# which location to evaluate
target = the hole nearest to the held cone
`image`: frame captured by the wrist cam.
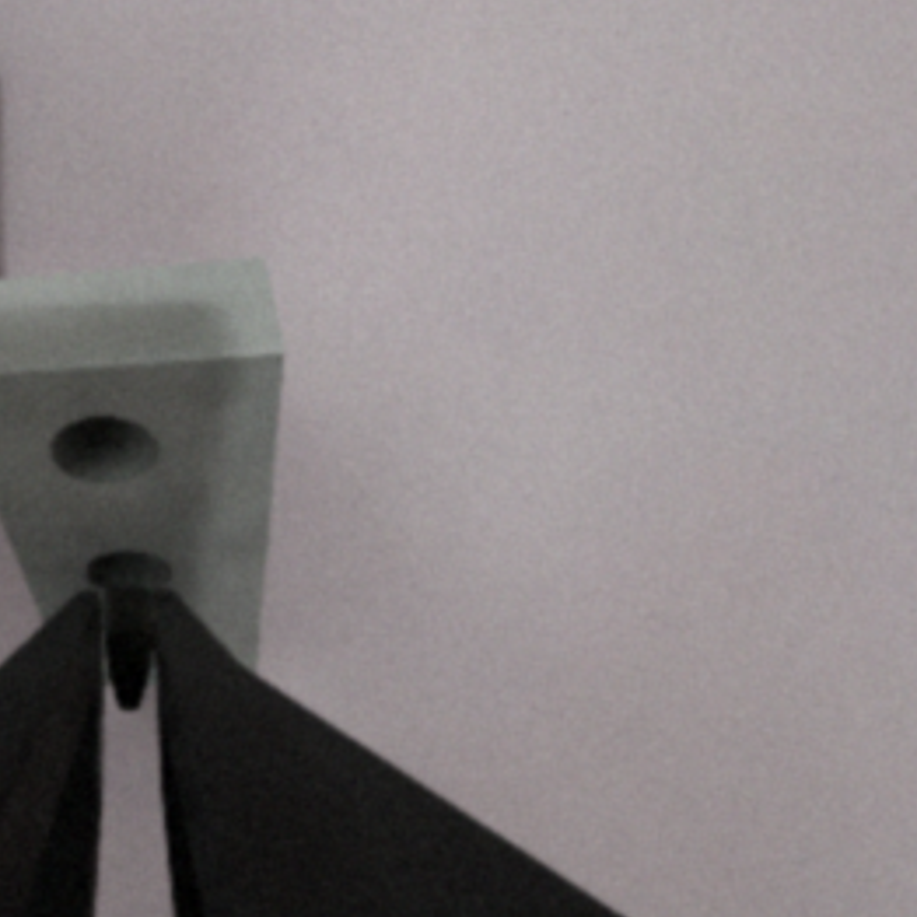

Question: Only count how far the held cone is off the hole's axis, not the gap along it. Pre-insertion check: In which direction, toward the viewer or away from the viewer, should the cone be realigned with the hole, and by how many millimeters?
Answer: Toward the viewer, 5.2 mm
